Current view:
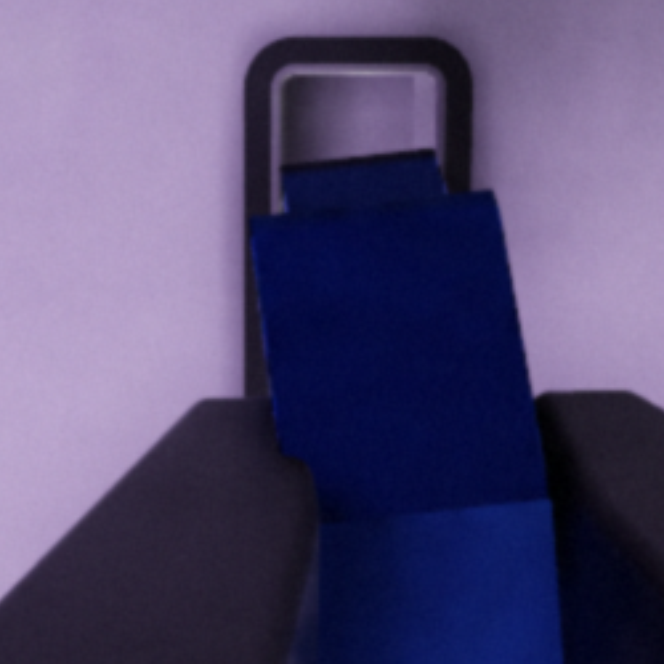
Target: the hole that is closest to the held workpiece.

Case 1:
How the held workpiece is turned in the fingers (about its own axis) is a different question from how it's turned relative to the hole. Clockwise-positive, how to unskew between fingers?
+6°
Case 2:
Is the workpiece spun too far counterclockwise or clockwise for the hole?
Counterclockwise
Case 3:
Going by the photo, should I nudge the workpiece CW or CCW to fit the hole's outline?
Nudge it 7° CW.
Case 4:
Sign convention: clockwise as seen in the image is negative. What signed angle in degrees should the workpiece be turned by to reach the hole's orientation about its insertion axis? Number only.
-7
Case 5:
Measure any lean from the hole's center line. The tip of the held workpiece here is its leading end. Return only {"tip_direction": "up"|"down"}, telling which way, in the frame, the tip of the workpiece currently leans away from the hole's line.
{"tip_direction": "up"}
